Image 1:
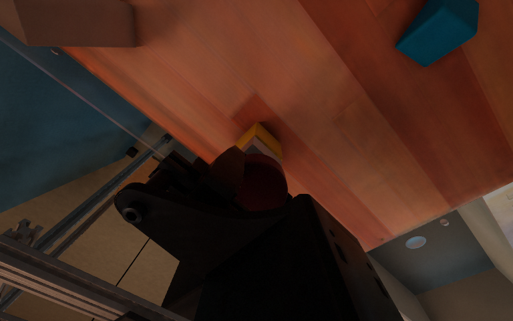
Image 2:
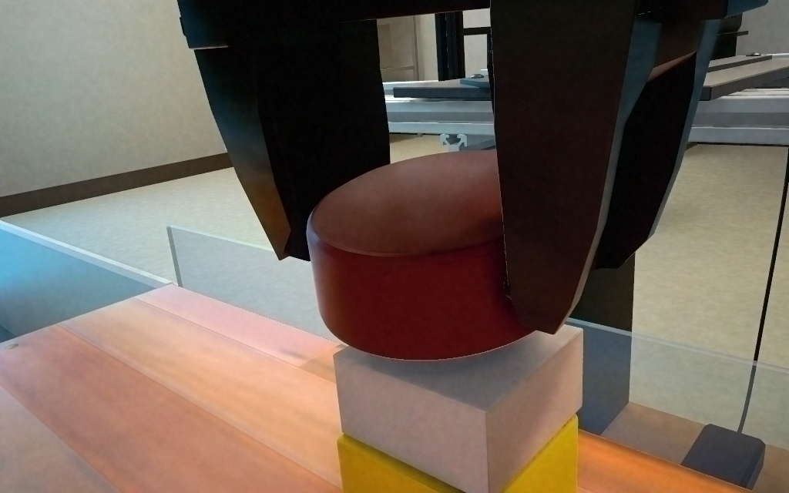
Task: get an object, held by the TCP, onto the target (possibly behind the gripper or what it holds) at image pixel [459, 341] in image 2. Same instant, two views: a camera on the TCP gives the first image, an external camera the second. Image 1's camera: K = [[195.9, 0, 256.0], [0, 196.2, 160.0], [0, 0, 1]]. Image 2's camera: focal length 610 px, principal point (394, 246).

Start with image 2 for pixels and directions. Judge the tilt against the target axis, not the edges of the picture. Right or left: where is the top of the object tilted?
left

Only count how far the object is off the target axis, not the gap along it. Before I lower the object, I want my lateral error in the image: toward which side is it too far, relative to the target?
The left.

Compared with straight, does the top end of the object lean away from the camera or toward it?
toward

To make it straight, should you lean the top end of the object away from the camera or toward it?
away

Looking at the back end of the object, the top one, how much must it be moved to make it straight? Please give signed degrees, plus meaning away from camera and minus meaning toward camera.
+9°

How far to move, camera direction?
3.1 mm toward the camera.

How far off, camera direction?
3.1 mm too far from the camera.
